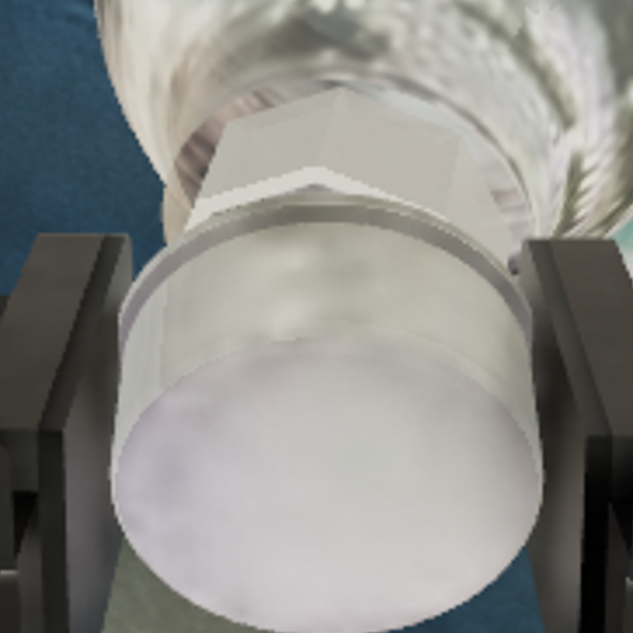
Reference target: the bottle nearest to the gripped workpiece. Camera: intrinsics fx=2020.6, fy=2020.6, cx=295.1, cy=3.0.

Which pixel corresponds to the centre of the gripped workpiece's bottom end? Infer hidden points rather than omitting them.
[325, 357]
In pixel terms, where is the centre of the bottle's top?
[325, 308]
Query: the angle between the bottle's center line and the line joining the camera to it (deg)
40 degrees
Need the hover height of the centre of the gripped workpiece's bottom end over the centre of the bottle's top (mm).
3.5 mm
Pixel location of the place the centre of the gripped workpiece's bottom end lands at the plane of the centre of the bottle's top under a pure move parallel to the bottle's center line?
[333, 327]
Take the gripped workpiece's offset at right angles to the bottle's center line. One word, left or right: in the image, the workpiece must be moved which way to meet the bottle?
left
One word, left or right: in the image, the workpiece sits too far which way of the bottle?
right
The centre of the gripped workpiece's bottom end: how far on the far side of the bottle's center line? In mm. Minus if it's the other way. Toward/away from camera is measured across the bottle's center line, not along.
+1.6
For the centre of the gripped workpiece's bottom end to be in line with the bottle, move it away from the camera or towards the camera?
Towards
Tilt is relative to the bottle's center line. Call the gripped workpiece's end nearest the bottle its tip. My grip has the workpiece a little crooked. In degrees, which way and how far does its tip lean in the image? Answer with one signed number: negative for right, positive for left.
10°
